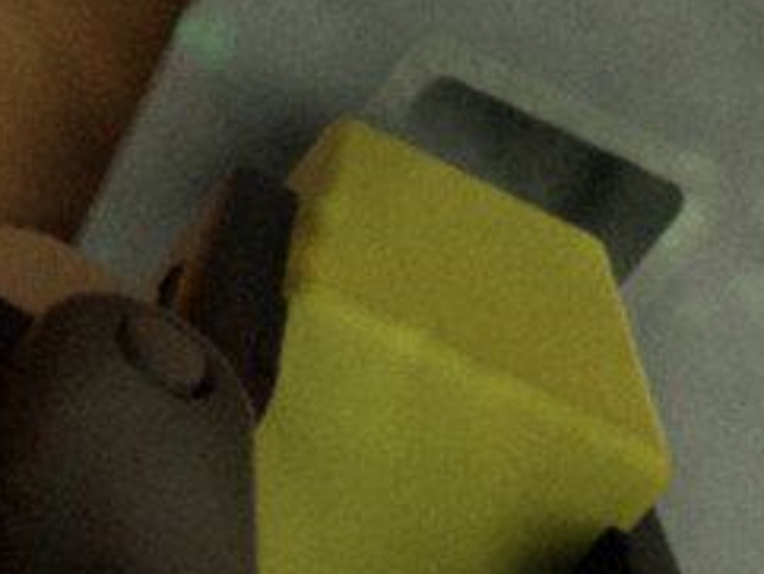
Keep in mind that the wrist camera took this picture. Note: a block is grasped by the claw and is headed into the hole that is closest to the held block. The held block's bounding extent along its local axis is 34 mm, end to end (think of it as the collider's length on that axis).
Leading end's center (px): (384, 288)
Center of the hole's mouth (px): (476, 245)
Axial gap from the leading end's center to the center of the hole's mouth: 9.4 mm
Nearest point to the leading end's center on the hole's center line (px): (485, 288)
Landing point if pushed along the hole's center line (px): (382, 245)
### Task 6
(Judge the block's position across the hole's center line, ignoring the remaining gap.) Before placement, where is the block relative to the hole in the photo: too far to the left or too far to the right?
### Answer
It's too far to the left.
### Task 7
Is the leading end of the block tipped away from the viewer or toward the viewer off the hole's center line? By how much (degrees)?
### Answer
Away, 1 degree
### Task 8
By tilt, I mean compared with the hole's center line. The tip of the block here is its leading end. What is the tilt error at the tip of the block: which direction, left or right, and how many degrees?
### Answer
Right, 3°
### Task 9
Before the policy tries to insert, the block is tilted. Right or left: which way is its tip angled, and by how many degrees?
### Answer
Right, 3 degrees
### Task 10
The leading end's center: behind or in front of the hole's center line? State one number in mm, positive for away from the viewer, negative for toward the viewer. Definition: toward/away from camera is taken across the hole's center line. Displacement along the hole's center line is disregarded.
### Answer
-1.2
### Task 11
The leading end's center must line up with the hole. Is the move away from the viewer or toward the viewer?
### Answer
Away
